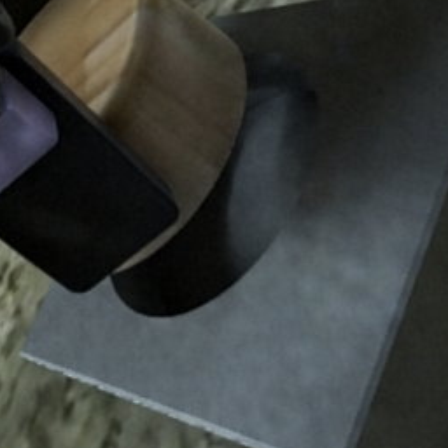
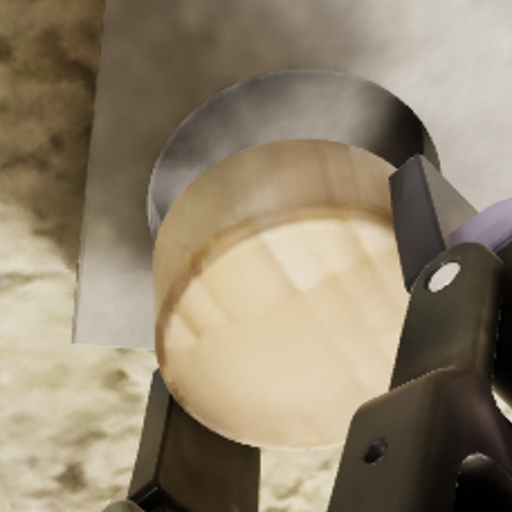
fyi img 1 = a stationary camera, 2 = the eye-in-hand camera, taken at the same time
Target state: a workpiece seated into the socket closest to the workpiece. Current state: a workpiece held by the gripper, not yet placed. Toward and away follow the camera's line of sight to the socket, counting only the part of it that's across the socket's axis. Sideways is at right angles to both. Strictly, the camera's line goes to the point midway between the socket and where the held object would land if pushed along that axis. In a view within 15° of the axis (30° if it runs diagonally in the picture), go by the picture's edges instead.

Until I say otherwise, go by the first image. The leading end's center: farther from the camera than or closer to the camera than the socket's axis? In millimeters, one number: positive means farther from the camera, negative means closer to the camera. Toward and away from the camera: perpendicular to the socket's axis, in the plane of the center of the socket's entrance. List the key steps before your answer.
The first image: leading end at (148, 150), socket at (203, 179)
The second image: leading end at (293, 260), socket at (295, 205)
Let g be the gap along the axis, d the offset away from the first image's camera, and s the offset downward in the first image
s ≈ 0.9 mm
In the first image it looks 11.2 mm out along the axis: 0.84 g + 0.54 d = 11.2
In the second image it looks -2.8 mm across the axis (right is positive): -0.65 d + 0.76 s = -2.8
Solving: g = 9.9 mm, d = 5.4 mm
Final answer: +5.4
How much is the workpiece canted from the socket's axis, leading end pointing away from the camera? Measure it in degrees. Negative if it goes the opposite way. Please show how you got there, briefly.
Leading end at (148, 150)
10 mm back along its center line: (105, 123)
If it were straight, that would be at (105, 123)
The difference has a component of 0.2 px farther from the camera
At about 2.59 px/mm, that's 0.2 / 2.59 = 0.1 mm
Its back end leans asin(0.1 / 10) = 1° that way, so its leading end points closer to the camera
Final answer: -1
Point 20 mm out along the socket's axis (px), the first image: (119, 126)
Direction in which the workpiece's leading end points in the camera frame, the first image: [0.69, 0.43, 0.59]
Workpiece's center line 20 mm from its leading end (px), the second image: (309, 333)
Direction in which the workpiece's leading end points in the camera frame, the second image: [-0.08, -0.57, 0.82]
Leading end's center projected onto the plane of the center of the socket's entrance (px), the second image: (286, 229)
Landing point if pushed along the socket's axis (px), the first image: (188, 175)
